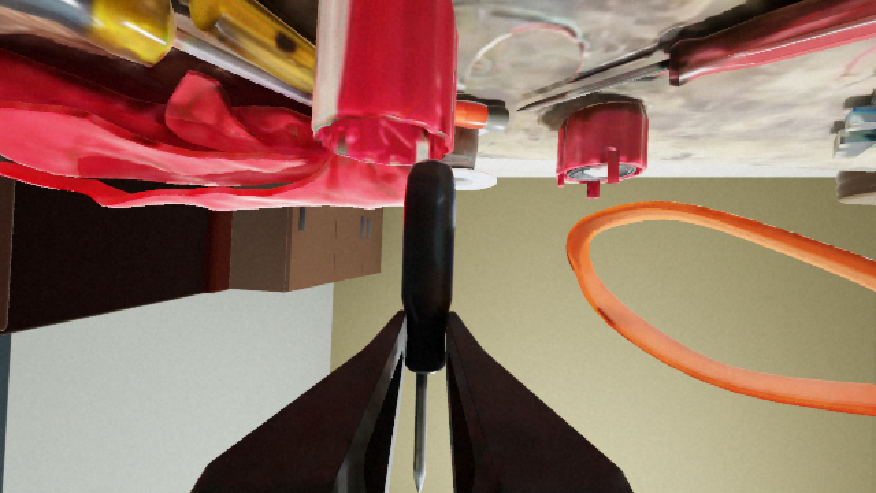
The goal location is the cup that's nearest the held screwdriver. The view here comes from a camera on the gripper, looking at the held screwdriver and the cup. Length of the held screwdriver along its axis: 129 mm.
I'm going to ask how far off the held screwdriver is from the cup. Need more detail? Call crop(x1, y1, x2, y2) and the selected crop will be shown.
crop(240, 10, 570, 340)
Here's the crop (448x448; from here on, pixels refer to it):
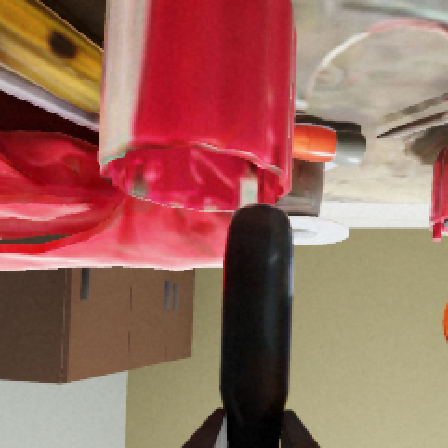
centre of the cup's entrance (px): (198, 185)
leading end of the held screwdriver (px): (260, 207)
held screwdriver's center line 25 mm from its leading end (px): (258, 292)
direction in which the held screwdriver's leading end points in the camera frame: [0.03, -1.00, 0.02]
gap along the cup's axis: 2.8 mm
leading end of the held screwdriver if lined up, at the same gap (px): (198, 195)
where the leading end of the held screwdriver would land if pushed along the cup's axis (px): (261, 198)
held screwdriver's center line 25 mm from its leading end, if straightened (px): (257, 292)

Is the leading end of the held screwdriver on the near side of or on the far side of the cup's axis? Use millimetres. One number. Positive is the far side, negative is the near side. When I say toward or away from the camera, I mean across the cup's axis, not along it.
6.7

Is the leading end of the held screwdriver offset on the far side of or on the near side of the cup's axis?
far side
